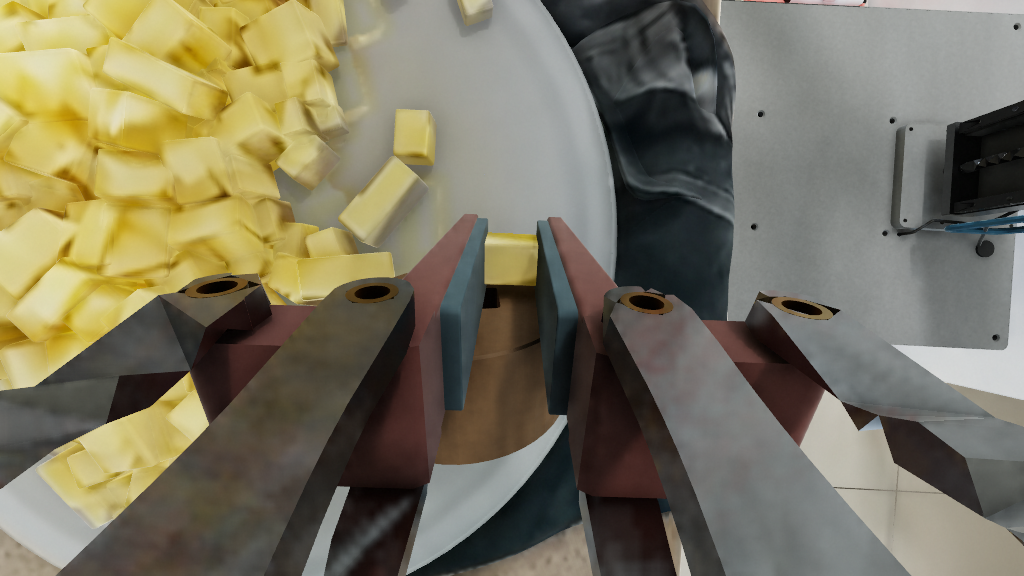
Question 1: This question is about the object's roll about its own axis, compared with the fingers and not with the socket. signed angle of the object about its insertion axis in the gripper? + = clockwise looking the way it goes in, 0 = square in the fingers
-6.7°
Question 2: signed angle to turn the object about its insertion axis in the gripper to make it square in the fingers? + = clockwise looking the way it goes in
+6.7°
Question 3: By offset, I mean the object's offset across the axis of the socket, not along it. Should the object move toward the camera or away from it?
toward
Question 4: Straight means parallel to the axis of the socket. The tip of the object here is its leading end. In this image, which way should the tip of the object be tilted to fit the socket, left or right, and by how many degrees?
Right, 4.6 degrees
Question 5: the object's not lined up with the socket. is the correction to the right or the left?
to the left
